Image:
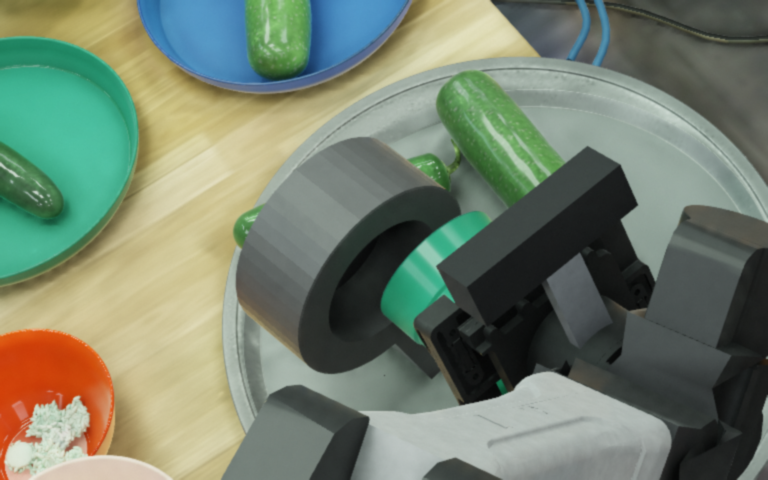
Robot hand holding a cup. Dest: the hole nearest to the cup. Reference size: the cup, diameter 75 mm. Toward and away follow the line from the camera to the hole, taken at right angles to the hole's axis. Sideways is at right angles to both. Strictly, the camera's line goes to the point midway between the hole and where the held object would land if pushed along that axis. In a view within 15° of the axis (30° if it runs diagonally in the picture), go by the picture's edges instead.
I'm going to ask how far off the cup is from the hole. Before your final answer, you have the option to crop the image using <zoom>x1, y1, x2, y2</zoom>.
<zoom>290, 70, 610, 390</zoom>
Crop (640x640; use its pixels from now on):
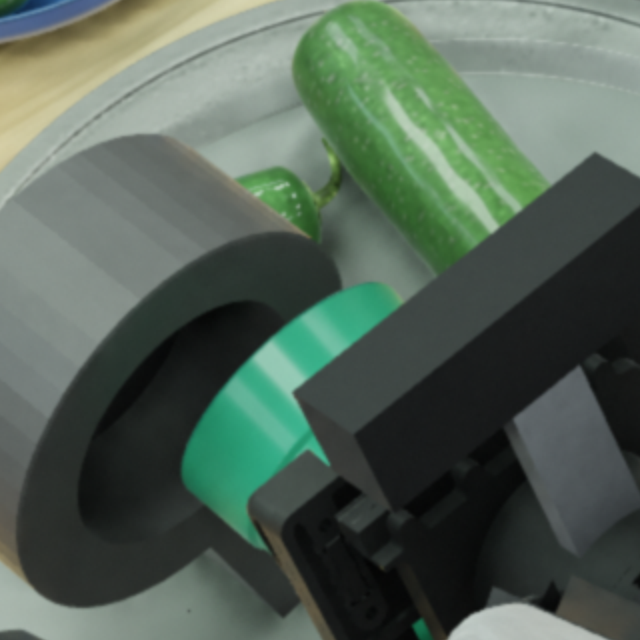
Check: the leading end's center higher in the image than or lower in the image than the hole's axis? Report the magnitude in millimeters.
higher, 24.2 mm
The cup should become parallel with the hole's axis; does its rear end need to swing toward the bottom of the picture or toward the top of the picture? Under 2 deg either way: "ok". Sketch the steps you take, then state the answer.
Leading end at (288, 387)
10 mm back along its center line: (313, 413)
If it were straight, that would be at (315, 407)
The difference has a component of 4.9 px toward the bottom of the picture
At about 3.84 px/mm, that's 4.9 / 3.84 = 1.3 mm
Its rear end leans asin(1.3 / 10) = 7° that way, so its leading end points toward the top of the picture
Final answer: up
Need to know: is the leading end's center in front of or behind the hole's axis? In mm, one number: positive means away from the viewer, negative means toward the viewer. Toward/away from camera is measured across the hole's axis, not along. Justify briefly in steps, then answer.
Leading end at (288, 387), hole at (185, 423)
Gap along the axis ≈ 13.4 mm
Pushed straight in, it lands at (253, 359)
Its miss has a component of 13.9 px away from the viewer
Scale that way ≈ 1.87 px/mm
Offset = 13.9 / 1.87 = 7.4 mm
Final answer: 7.4
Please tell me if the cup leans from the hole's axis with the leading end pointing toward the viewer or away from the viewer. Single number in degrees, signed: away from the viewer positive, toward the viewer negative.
-9
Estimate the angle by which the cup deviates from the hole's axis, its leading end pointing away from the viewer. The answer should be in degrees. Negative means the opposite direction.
-9
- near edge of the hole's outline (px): (127, 379)
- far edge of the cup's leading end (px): (327, 415)
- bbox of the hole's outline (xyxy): [77, 300, 290, 544]
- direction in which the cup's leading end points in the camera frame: [-0.65, -0.67, 0.36]
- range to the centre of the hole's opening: 123.0 cm
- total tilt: 12 deg
